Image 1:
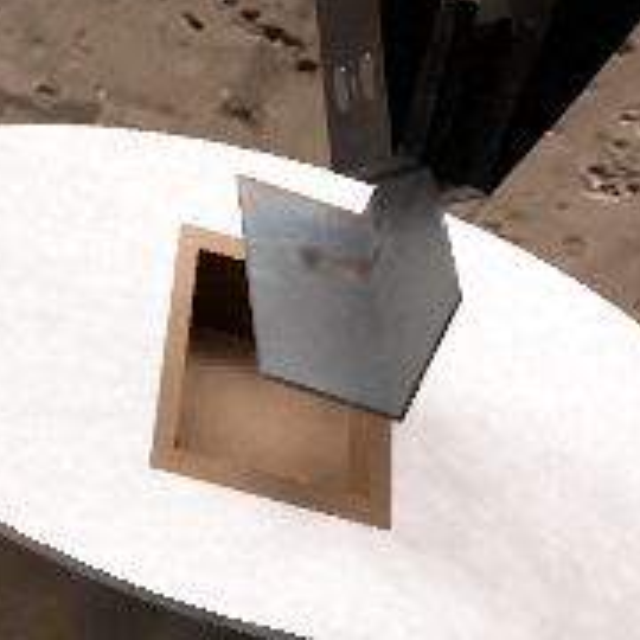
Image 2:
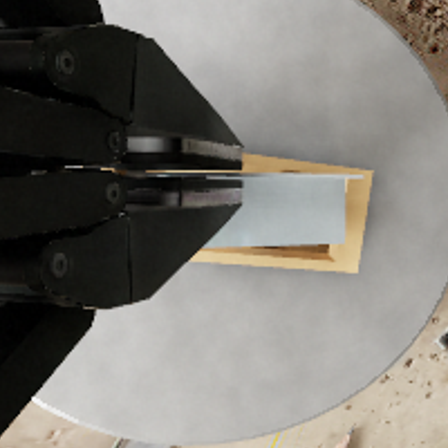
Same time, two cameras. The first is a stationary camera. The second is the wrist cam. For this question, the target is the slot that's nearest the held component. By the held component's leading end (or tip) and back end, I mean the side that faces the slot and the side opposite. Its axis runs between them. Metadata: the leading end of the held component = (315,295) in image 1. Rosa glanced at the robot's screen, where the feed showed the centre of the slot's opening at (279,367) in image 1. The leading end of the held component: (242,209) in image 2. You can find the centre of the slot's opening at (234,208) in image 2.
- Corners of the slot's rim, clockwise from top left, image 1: (198,247), (373,294), (368,499), (174,447)
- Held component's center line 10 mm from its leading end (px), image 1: (349,224)
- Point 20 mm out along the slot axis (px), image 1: (326,218)
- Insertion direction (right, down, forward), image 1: [-0.26, 0.88, 0.39]
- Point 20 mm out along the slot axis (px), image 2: (241,222)
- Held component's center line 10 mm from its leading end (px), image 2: (248,211)
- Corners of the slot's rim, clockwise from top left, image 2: (116,147), (348,177), (335,261), (104,243)
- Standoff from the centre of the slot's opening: 10.6 mm
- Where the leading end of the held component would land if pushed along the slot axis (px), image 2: (239,203)
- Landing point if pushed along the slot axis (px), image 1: (290,373)

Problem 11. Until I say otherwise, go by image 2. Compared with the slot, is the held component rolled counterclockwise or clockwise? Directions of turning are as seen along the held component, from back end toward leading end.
Counterclockwise

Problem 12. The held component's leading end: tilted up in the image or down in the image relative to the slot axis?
Down

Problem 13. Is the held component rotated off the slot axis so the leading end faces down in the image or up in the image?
Down

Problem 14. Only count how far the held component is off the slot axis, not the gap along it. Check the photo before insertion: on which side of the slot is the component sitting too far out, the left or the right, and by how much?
The right, 1.2 mm

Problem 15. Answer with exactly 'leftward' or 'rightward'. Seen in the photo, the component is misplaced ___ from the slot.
rightward

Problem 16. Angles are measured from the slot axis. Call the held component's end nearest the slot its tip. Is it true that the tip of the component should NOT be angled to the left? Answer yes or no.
yes

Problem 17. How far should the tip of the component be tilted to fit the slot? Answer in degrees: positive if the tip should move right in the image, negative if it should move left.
+3°

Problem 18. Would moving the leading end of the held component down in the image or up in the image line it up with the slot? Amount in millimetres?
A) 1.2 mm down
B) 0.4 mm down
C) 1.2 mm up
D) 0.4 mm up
A

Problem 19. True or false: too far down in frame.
False
